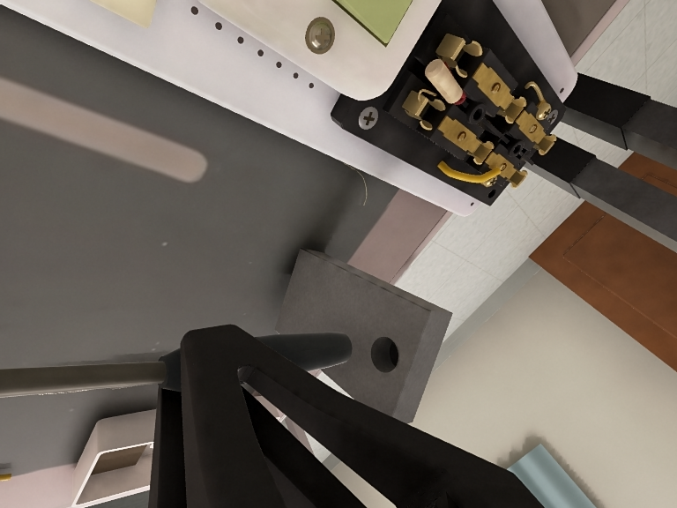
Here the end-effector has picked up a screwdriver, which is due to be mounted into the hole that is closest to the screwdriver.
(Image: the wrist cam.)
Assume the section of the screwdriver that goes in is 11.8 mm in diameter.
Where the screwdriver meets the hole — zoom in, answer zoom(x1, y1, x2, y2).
zoom(280, 260, 440, 420)
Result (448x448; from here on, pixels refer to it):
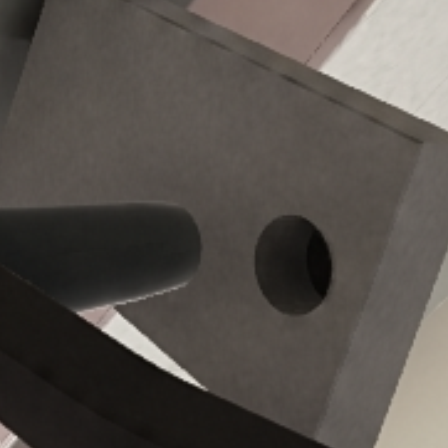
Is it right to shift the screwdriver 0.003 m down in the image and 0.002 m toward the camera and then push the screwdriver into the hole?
No. Swing the screwdriver's rear end 3° up in the image and 3° away from the camera, pivoting on its leading end. Then make that move, and push it straight in.
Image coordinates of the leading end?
(179, 244)
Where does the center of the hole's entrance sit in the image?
(291, 264)
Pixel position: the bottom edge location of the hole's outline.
(295, 316)
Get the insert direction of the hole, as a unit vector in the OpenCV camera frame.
[0.71, 0.16, 0.69]
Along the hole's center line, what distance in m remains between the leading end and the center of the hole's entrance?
0.021 m
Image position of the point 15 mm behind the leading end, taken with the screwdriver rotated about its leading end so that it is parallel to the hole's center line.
(92, 246)
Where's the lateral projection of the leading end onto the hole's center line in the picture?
(191, 270)
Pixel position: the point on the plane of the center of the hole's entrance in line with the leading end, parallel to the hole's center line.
(279, 241)
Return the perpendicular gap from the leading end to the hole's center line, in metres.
0.004
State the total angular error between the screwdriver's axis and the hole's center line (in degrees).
5
